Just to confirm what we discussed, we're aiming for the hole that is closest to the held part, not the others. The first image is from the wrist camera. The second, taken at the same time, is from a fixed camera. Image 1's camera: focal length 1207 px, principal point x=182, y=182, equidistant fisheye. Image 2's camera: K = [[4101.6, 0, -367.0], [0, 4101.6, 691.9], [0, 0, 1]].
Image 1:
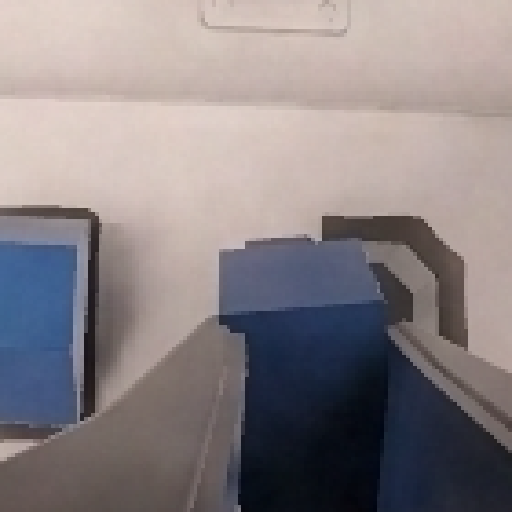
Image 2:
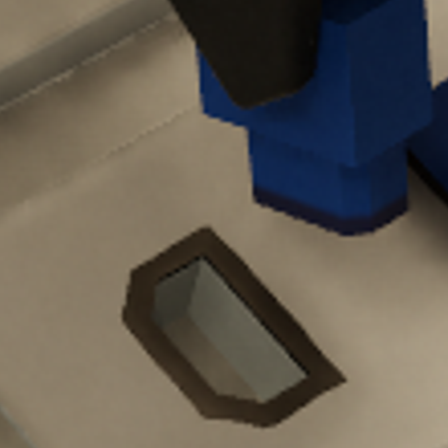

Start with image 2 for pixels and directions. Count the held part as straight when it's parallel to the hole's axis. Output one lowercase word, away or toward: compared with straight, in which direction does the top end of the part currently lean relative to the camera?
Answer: away

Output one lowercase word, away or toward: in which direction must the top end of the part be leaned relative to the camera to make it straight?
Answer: toward

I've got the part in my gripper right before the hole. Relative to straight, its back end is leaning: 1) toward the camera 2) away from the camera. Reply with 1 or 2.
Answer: 2

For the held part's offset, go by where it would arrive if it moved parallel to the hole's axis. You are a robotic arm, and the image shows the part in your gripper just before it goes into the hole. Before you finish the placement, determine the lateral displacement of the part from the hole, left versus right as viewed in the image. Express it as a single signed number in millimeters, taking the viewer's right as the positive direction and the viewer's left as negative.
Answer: +6.2 mm

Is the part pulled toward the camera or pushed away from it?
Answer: pushed

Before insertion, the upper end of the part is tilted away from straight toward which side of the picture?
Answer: Left

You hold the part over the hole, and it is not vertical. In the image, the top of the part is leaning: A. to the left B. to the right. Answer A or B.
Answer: A

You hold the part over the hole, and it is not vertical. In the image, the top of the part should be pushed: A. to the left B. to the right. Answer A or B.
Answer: B
